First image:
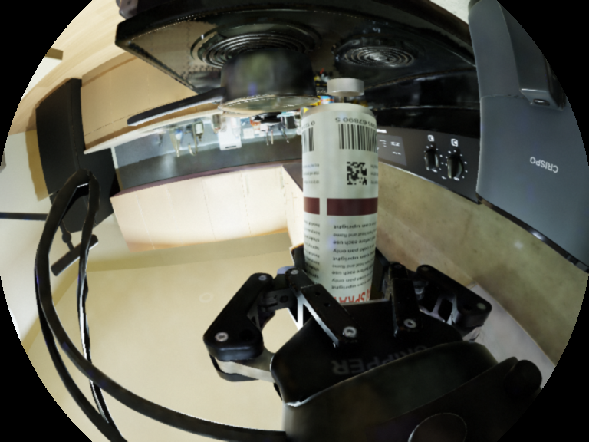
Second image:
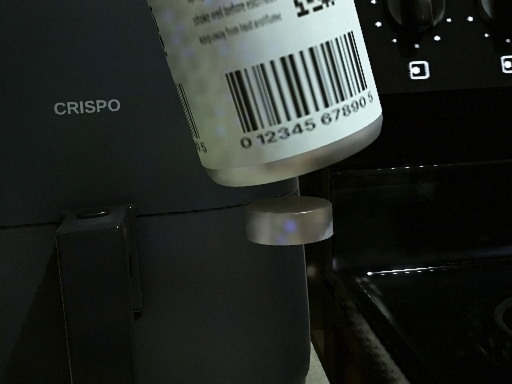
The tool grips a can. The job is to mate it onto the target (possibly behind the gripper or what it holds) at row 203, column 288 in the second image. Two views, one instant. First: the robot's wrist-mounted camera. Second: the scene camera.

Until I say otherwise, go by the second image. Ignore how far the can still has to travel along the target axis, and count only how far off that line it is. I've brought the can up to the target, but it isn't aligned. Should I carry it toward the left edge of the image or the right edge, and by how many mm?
The left edge, 3.0 mm
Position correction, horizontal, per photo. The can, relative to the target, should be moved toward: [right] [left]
Left
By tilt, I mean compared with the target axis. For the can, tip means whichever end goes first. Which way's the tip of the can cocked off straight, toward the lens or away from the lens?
Away
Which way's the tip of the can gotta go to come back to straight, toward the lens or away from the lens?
Toward
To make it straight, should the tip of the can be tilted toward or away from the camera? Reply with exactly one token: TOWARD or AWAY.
TOWARD
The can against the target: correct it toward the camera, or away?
away
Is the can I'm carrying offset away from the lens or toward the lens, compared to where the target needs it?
It's offset toward the lens.
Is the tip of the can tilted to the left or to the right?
The tip is tilted to the right.
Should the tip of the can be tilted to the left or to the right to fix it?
The tip should be tilted to the left.
